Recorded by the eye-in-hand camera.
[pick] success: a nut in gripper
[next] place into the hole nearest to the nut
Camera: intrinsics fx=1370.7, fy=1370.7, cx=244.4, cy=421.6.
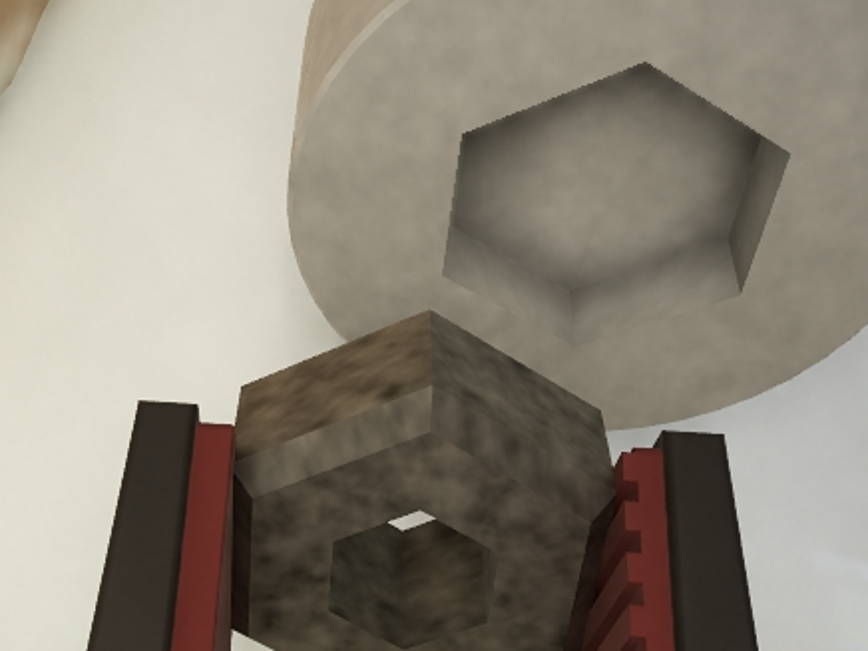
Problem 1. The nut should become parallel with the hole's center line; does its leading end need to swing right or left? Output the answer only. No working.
right
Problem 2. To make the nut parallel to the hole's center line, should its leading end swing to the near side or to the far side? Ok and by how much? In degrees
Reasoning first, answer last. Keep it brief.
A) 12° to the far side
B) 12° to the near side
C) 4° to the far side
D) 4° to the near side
If it were straight, the nut would be seen about 49° from end-on
It's seen about 37° from end-on
Its rear end leans 49 - 37 = 12° to the near side, so its leading end points to the far side
=> B
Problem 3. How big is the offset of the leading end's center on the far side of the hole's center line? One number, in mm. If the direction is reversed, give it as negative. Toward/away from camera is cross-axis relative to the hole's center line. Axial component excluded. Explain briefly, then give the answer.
Leading end at (409, 466), hole at (606, 218)
Gap along the axis ≈ 30.0 mm
Pushed straight in, it lands at (413, 250)
Its miss has a component of 16.5 px to the far side
Scale that way ≈ 7.63 px/mm
Offset = 16.5 / 7.63 = 2.2 mm
=> 2.2
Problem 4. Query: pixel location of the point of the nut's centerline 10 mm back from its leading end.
(410, 538)
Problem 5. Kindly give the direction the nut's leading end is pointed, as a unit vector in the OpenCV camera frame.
[0.09, -0.58, 0.81]
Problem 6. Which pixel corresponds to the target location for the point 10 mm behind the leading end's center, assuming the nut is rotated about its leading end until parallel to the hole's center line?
(408, 555)
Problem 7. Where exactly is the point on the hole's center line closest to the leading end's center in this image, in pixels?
(636, 438)
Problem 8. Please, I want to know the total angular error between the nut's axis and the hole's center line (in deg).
12°
